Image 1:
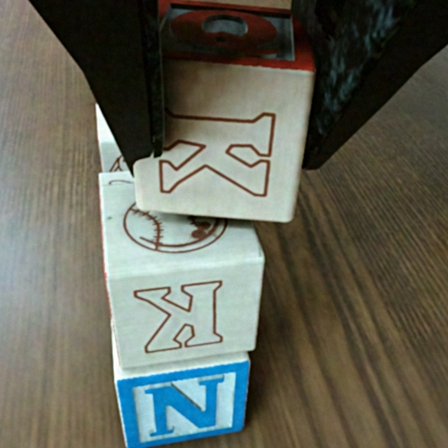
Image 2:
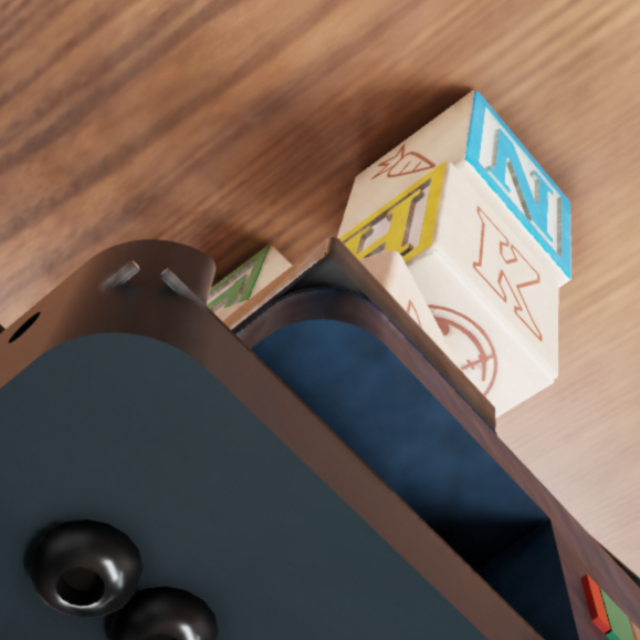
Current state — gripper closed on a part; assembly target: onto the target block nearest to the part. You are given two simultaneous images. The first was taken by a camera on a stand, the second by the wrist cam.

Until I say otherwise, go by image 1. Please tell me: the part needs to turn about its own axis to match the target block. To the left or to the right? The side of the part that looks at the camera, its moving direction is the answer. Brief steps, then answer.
Across its leading end, its midline runs from [149, 169] to [291, 181]
Matched to the target block, that would run from [148, 180] to [288, 171]
So it's rolled about 15° to the left
Answer: Right

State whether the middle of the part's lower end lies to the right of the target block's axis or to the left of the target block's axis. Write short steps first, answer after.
Leading end at [220, 175], target block at [177, 216]
Gap along the axis ≈ 5.8 mm
Pushed straight on, it lands at [220, 198]
Its miss has a component of 43.0 px to the right
Scale that way ≈ 4.78 px/mm
Offset = 43.0 / 4.78 = 9.0 mm
Answer: Right

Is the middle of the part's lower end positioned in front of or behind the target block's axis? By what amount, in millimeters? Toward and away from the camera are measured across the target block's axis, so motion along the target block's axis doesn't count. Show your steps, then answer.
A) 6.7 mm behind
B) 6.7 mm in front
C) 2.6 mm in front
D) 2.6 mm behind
Image 1: leading end at [220, 175], target block at [177, 216]
Image 2: leading end at [350, 359], target block at [423, 364]
Let g be the gap along the axis, d the offset away from image 1's camera, and s the offset to the right in image 1
s ≈ 9.0 mm
In image 1 it looks 8.4 mm out along the axis: 0.79 g + 0.61 d - 0.03 s = 8.4
In image 2 it looks -10.8 mm across the axis (right is positive): -0.78 d - 0.62 s = -10.8
Solving: g = 5.8 mm, d = 6.7 mm
Answer: A
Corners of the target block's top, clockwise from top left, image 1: [97, 182], [234, 171], [266, 256], [103, 274]
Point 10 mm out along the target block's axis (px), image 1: [175, 175]
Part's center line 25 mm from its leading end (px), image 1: [225, 56]
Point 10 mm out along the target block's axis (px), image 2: [417, 402]
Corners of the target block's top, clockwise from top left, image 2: [285, 346], [433, 243], [560, 381], [415, 470]
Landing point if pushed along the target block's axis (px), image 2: [355, 337]
